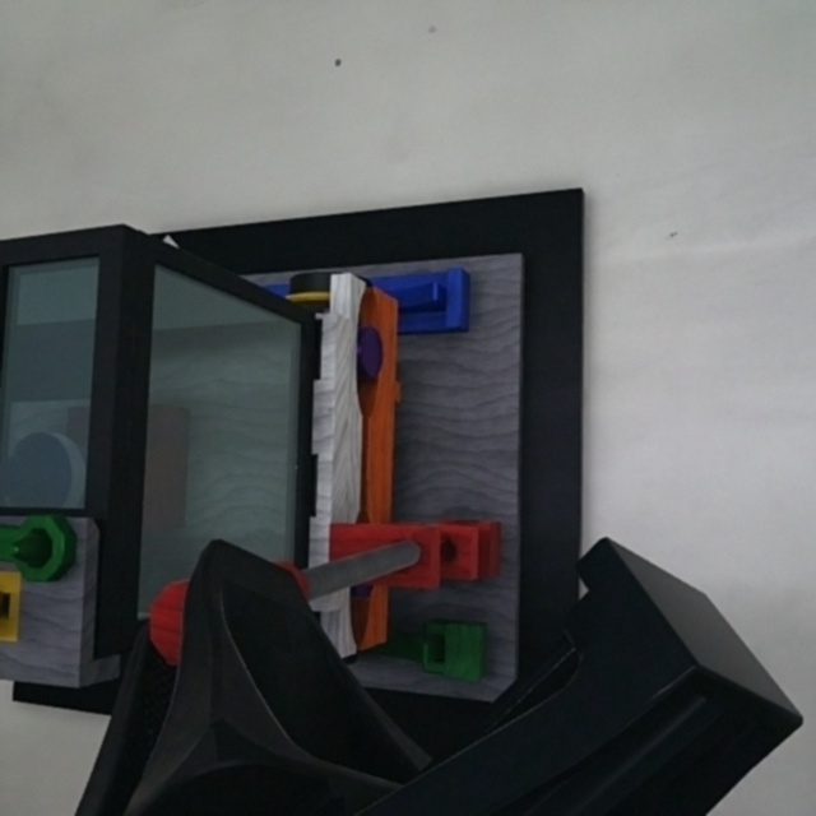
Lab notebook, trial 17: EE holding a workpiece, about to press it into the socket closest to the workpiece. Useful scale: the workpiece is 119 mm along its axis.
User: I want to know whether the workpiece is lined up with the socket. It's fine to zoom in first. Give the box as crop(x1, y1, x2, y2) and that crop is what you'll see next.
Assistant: crop(370, 500, 500, 630)
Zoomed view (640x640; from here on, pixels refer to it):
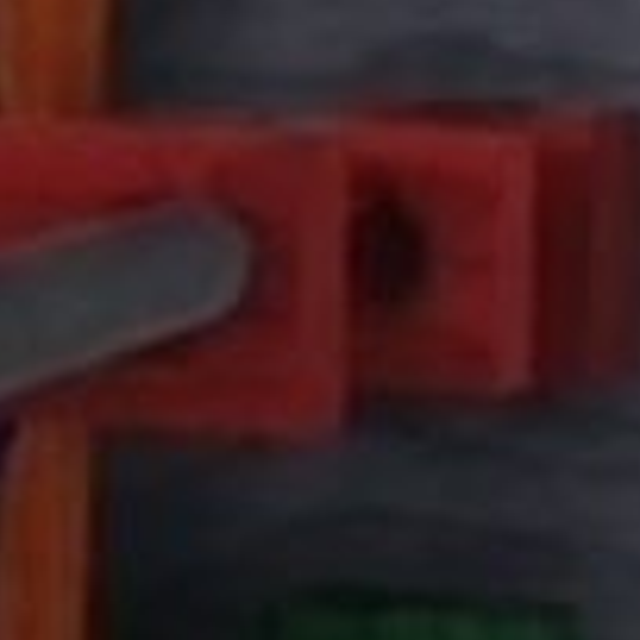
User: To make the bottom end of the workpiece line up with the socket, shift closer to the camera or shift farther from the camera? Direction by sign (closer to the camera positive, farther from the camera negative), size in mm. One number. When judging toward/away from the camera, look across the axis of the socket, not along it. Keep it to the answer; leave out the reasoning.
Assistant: -6.7
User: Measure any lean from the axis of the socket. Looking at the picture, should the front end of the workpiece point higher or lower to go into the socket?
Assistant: lower
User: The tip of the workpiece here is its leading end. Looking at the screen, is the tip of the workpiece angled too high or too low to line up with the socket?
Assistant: Too high
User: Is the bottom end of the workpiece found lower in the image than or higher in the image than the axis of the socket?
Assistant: higher
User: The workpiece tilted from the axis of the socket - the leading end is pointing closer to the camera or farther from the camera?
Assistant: closer
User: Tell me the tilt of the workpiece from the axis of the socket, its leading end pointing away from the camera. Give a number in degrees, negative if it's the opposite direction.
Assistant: -3
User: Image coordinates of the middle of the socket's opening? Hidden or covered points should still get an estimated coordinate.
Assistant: [147, 277]
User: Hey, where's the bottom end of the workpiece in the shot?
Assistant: [225, 247]
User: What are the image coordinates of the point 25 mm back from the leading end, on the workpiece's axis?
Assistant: [66, 298]
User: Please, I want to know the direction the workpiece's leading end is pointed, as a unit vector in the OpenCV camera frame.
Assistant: [0.39, 0.03, 0.92]
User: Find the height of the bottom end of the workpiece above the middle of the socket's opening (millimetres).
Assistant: 2.1 mm
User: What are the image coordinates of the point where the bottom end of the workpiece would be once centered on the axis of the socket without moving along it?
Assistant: [135, 278]
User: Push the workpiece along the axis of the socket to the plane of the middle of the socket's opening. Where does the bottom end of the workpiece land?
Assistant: [237, 245]
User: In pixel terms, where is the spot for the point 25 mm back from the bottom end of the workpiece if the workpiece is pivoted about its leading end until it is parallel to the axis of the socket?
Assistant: [78, 264]
